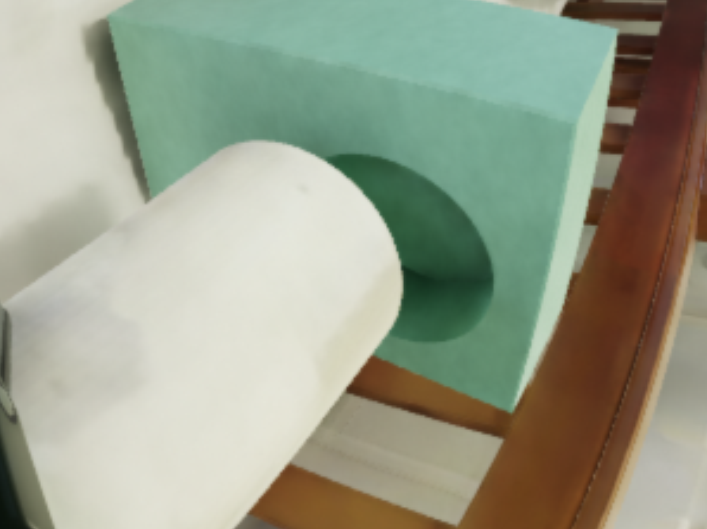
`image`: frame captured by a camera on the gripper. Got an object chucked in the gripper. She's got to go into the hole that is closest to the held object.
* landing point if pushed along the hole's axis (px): [333, 207]
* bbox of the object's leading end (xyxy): [192, 139, 403, 354]
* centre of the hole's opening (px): [385, 255]
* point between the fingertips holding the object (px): [40, 460]

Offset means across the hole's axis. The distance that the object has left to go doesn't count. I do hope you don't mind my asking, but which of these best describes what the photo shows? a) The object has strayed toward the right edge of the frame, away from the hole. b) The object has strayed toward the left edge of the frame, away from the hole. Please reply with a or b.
b
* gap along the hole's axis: 21.1 mm
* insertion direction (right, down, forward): [0.63, -0.53, 0.57]

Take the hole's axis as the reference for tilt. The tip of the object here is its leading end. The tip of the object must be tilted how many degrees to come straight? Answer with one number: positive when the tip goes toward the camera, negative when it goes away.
+7.5°

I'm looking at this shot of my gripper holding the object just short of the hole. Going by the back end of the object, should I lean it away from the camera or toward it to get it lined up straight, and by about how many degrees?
Away from the camera, 7.5°

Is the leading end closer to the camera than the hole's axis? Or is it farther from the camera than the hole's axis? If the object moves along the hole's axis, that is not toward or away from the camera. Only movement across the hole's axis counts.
closer

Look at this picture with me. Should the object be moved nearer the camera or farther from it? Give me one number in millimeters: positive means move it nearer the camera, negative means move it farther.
-1.5 mm
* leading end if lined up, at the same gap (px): [345, 306]
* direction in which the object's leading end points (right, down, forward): [0.61, -0.43, 0.66]
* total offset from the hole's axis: 19.0 mm
